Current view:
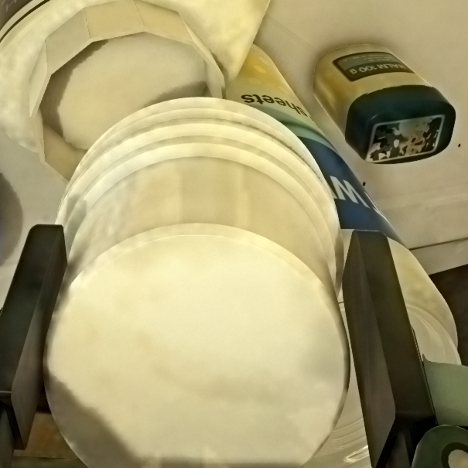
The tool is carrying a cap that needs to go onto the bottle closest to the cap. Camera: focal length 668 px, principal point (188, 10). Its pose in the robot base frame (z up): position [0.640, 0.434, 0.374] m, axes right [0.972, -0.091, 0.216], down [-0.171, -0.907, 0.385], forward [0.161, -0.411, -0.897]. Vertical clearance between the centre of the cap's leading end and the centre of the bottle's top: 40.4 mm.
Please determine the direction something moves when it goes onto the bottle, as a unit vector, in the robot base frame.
[0.00, 0.00, -1.00]
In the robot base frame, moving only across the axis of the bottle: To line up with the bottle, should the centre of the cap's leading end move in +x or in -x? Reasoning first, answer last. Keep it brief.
Move right ≈ -9.1 mm, along [0.99, 0.13, 0.00]
Move away from the camera ≈ -12.2 mm, along [0.13, -0.99, 0.00]
x: -9.1 × 0.99 + -12.2 × 0.13 = -10.6 mm
Answer: -x
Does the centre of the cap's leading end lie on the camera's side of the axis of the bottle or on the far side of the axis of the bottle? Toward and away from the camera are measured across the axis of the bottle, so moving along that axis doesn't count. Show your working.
Leading end at (196, 220), bottle at (133, 119)
Gap along the axis ≈ 40.4 mm
Pushed straight on, it lands at (168, 140)
Its miss has a component of 30.9 px away from the camera
Scale that way ≈ 2.53 px/mm
Offset = 30.9 / 2.53 = 12.2 mm
Answer: far side
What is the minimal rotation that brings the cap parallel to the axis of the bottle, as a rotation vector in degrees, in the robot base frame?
[16, 11, 0]
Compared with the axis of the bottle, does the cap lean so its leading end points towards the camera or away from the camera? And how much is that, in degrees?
away, 18°
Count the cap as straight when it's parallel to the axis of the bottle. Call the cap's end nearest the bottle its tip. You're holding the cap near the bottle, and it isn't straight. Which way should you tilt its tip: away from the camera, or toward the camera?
toward
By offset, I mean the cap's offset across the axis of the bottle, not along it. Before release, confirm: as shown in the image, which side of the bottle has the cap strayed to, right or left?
Right
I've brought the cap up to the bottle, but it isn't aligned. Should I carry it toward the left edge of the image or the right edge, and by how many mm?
The left edge, 9.1 mm
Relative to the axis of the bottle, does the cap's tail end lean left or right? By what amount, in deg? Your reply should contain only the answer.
left, 9°
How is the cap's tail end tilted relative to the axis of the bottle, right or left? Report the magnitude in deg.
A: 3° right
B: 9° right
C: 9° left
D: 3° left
C
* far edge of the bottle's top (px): (157, 194)
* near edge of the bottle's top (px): (106, 32)
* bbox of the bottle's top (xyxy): [31, 29, 228, 200]
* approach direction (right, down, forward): [-0.22, -0.39, 0.90]
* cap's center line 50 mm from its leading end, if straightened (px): (249, 377)
